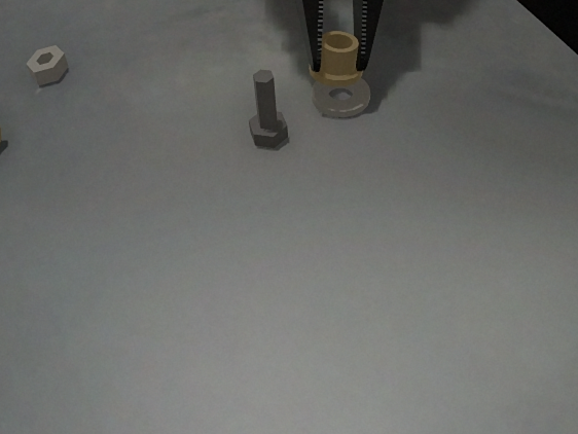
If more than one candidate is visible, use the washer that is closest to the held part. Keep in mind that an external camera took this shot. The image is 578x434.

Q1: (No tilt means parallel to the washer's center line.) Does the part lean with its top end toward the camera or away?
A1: away

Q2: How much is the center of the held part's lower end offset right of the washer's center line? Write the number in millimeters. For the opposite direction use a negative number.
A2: -1.5

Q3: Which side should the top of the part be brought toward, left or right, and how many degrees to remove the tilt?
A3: Left, 3.7°
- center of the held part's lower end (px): x=335, y=70
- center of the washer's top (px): x=340, y=91
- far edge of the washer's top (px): x=341, y=71
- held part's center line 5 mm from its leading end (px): x=337, y=54
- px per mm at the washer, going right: 3.7
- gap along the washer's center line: 7.0 mm
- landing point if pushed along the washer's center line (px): x=335, y=90
